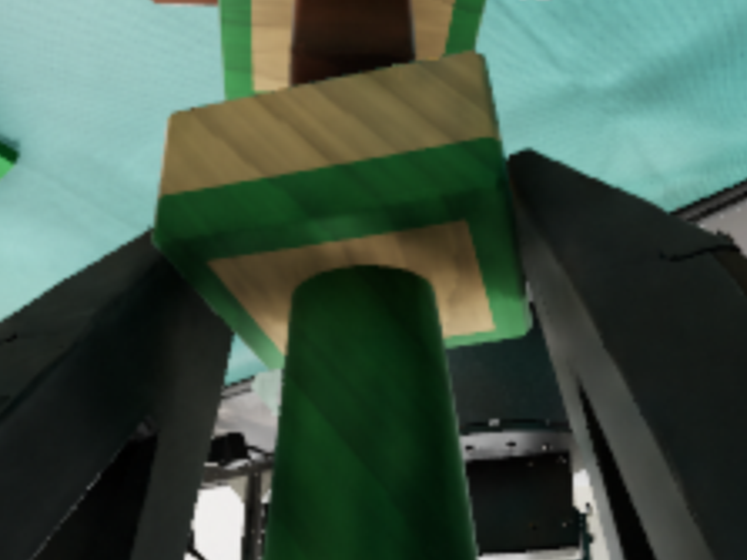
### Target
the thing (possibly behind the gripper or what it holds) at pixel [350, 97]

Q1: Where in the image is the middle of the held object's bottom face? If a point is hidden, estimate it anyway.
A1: (357, 168)
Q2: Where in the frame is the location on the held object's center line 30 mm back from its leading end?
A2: (367, 439)
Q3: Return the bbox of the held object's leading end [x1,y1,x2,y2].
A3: [163, 40, 515, 258]
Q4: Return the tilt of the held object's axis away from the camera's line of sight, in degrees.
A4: 55°
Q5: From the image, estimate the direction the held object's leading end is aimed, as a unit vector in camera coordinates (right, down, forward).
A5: [0.02, -0.78, 0.63]
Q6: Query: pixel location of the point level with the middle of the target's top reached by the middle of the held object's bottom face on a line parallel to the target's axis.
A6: (357, 123)
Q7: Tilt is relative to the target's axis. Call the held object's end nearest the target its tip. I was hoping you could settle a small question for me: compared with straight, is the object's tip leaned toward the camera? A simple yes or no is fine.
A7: Yes
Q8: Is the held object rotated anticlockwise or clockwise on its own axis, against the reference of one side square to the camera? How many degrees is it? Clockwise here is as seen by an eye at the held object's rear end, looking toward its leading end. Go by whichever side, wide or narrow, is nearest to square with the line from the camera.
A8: Anticlockwise, 13°
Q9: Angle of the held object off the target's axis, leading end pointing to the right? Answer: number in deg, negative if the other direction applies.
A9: -2
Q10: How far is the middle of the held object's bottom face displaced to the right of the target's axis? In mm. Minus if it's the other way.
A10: +0.9
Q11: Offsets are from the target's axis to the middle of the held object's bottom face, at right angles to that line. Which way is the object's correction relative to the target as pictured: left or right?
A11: Left
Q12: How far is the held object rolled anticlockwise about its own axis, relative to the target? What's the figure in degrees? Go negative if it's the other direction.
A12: +18
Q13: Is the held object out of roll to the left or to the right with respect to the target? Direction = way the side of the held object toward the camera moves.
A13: Left
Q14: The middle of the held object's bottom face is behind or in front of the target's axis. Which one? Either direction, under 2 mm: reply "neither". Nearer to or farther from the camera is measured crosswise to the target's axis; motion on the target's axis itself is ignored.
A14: Behind
